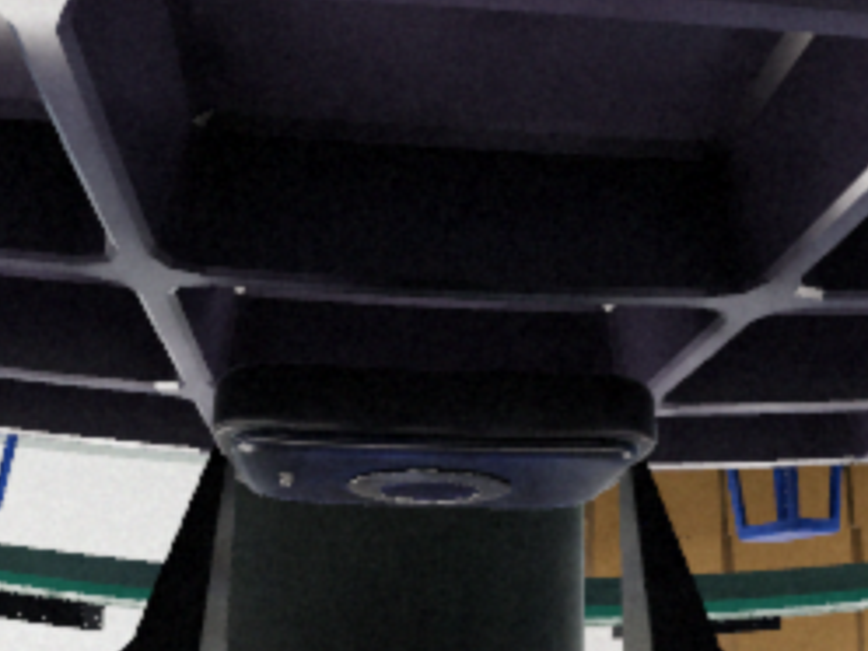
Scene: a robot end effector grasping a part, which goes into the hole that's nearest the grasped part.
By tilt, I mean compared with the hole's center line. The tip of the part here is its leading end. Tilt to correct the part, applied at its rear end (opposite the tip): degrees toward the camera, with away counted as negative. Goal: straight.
-3°

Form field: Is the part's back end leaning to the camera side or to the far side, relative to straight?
The back end leans 3° to the camera side.

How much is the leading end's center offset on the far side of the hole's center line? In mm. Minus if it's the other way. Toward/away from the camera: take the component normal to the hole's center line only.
-12.3

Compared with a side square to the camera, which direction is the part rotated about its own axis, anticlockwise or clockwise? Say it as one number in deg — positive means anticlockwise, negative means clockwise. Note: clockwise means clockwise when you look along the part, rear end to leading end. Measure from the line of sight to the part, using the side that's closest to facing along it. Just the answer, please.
-4
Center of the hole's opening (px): (436, 362)
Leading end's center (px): (430, 409)
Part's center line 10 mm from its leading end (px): (429, 486)
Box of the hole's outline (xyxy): [163, 282, 739, 410]
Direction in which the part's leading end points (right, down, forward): [0.00, -0.84, 0.55]
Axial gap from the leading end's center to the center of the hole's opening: 9.5 mm
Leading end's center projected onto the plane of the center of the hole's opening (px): (432, 338)
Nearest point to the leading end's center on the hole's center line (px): (435, 428)
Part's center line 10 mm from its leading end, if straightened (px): (429, 487)
